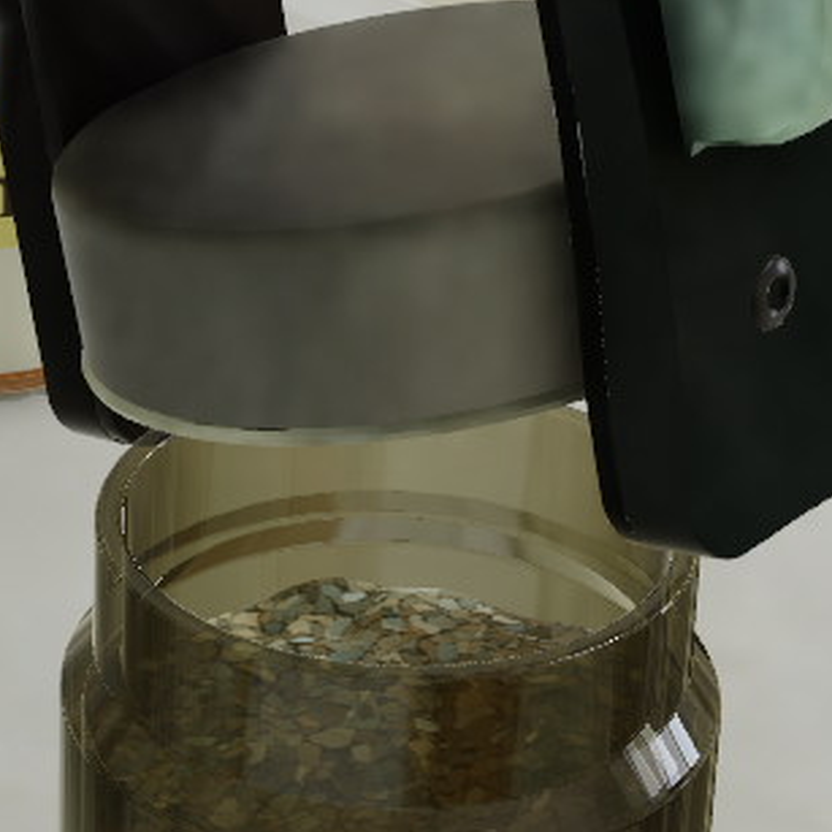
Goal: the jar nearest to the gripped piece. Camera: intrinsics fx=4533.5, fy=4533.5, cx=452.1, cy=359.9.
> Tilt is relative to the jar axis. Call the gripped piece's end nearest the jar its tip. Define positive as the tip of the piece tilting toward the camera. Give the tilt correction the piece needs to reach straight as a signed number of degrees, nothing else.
-7
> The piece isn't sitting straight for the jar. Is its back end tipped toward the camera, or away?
Away
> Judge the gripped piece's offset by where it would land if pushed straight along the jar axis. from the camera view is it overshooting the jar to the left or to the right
to the right
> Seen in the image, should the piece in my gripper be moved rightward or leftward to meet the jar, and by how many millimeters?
Leftward, 2 mm
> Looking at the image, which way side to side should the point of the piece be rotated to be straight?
Left
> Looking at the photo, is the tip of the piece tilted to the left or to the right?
To the right.
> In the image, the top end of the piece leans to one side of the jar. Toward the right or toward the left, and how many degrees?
Toward the left, 12°
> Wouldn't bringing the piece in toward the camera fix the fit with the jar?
Yes
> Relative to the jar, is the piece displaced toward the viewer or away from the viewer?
Away from the viewer
